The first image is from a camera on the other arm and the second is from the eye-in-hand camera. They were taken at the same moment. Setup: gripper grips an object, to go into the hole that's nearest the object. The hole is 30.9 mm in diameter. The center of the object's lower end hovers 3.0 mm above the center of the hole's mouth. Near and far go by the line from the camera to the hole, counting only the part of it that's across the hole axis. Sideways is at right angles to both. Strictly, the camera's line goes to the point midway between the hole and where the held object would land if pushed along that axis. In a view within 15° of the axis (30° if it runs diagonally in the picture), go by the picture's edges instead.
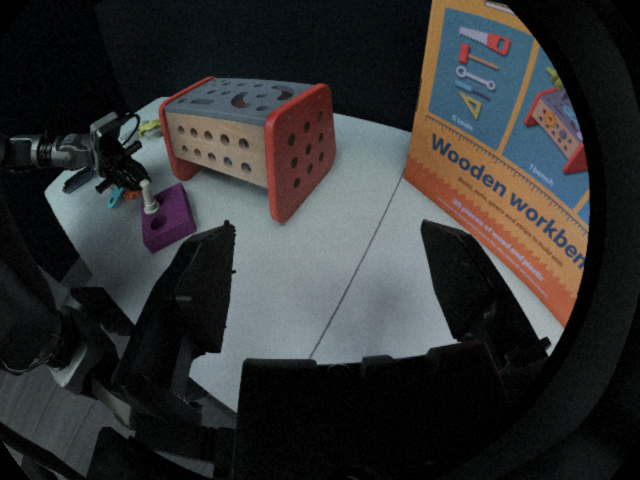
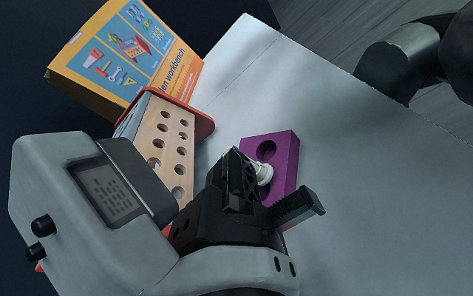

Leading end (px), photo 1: [152, 209]
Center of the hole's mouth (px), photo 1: [156, 203]
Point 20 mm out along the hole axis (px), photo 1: [151, 194]
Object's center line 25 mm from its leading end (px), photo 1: [149, 198]
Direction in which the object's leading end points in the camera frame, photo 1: [-0.24, 0.60, 0.76]
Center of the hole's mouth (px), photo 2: [258, 188]
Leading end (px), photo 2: [264, 175]
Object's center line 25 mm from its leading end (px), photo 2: [249, 166]
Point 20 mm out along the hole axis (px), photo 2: [249, 184]
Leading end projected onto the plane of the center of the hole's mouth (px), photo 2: [266, 176]
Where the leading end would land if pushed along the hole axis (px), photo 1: [153, 210]

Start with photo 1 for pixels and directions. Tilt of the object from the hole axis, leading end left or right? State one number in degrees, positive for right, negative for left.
-11.6

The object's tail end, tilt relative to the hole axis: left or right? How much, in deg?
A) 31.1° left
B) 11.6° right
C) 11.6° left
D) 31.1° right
B

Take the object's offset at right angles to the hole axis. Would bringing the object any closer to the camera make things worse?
Yes

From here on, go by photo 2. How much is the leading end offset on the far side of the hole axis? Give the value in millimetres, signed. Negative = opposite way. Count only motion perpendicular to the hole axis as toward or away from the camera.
-1.6
